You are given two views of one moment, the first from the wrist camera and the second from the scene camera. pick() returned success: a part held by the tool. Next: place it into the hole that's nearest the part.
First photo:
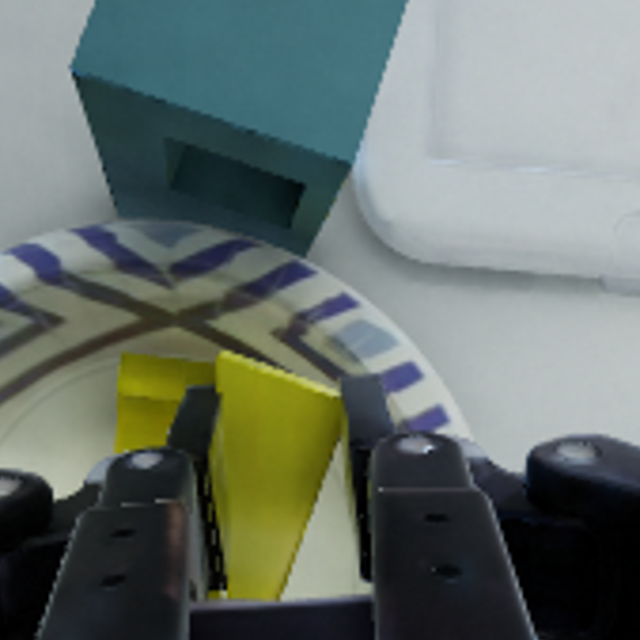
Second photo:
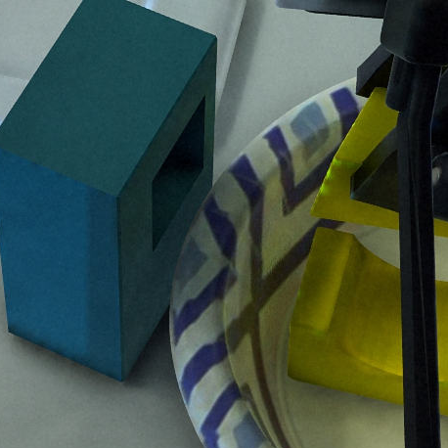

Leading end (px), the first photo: (282, 373)
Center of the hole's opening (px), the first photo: (231, 186)
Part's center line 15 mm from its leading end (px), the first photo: (255, 447)
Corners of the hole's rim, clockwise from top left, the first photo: (163, 135), (306, 184), (289, 230), (169, 188)
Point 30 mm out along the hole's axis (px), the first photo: (183, 325)
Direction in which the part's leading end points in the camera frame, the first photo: [0.34, -0.94, -0.04]
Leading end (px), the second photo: (343, 148)
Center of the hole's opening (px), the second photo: (178, 174)
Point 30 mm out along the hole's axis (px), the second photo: (291, 221)
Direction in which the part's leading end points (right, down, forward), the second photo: [-0.87, -0.48, 0.11]
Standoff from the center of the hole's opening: 33.3 mm
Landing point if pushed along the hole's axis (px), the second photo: (217, 97)
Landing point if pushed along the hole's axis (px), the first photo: (335, 213)

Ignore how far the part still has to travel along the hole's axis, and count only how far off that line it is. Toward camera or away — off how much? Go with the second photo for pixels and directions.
7.0 mm away from the camera.

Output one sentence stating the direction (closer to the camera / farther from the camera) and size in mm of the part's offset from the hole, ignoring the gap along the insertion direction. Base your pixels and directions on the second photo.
The part is 7.0 mm farther from the camera.

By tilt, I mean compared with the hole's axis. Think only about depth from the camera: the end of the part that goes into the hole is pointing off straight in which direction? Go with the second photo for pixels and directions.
Toward the camera

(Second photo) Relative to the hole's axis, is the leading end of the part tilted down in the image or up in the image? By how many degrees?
6° up

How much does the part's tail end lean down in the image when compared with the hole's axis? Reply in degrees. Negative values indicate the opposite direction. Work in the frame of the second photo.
+6
